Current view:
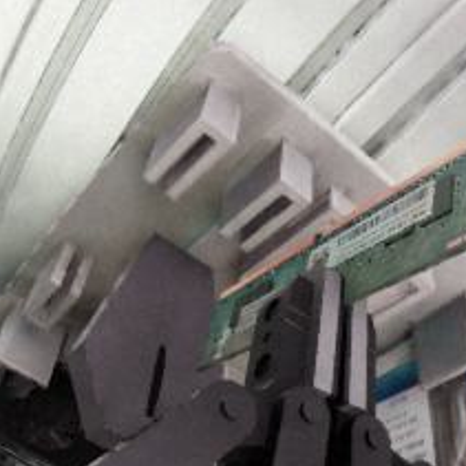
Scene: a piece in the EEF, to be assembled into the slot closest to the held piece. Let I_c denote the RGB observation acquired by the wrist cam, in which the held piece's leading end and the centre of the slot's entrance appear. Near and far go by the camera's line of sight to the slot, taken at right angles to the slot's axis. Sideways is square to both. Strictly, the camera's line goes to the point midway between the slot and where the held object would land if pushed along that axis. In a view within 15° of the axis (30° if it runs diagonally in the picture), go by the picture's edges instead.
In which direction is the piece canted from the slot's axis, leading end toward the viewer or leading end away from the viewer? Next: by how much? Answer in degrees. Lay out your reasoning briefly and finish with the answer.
If it were straight, the piece would be seen about 47° from end-on
It's seen about 32° from end-on
Its tail end leans 47 - 32 = 15° toward the viewer, so its leading end points away from the viewer
Answer: Away, 15°
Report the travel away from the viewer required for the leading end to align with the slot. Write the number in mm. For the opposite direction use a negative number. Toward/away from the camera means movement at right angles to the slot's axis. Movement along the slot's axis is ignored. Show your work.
Leading end at (208, 333), slot at (157, 380)
Gap along the axis ≈ 25.9 mm
Pushed straight in, it lands at (168, 361)
Its miss has a component of 20.2 px away from the viewer
Scale that way ≈ 1.94 px/mm
Offset = 20.2 / 1.94 = 10.4 mm
Answer: -10.4
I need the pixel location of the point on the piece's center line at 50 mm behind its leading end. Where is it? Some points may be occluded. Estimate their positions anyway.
(289, 289)
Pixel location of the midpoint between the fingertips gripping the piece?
(318, 311)
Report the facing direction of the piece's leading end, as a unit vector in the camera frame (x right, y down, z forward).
[-0.61, 0.34, 0.71]
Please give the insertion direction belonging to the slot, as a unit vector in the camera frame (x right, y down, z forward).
[-0.70, 0.50, 0.51]
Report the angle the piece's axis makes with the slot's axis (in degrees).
16°
